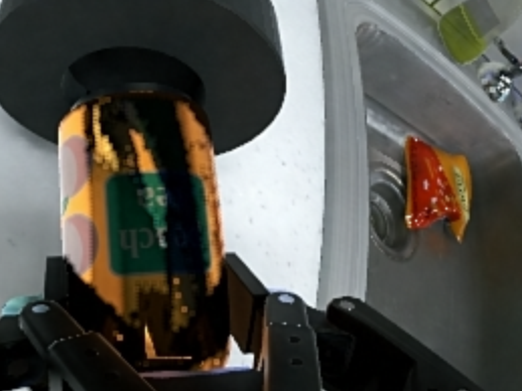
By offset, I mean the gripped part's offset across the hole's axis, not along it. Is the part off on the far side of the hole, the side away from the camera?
No

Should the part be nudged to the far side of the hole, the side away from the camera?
Yes

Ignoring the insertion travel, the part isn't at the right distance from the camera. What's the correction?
Move it farther from the camera.

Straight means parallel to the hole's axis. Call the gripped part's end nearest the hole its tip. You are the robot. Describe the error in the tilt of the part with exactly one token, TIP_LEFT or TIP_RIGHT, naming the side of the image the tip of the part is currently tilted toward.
TIP_LEFT

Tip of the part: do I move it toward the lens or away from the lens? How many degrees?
Away from the lens, 7.7°

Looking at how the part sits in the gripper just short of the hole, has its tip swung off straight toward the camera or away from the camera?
Its tip has swung 7.7° toward the camera.

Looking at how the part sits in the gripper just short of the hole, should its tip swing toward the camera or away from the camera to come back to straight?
Its tip should swing 7.7° away from the camera.
